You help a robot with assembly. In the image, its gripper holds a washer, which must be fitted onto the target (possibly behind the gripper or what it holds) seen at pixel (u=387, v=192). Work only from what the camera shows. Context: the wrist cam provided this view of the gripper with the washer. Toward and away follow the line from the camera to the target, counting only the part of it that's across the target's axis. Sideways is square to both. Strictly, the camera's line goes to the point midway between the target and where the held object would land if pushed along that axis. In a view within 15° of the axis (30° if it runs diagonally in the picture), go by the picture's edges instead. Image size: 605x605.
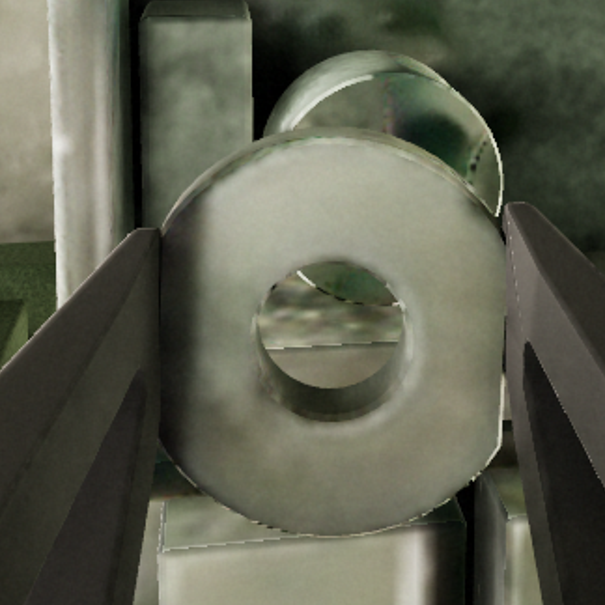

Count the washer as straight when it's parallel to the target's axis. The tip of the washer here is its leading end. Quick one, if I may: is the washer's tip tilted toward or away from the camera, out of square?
Away
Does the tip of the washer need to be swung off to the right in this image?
No.
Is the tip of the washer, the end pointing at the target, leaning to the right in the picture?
Yes
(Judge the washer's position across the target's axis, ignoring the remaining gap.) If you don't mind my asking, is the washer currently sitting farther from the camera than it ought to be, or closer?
closer
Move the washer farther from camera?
Yes
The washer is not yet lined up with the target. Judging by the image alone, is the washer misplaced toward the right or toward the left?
Toward the left
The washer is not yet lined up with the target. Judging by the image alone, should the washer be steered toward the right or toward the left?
Toward the right
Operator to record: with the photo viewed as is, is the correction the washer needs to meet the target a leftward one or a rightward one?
Rightward
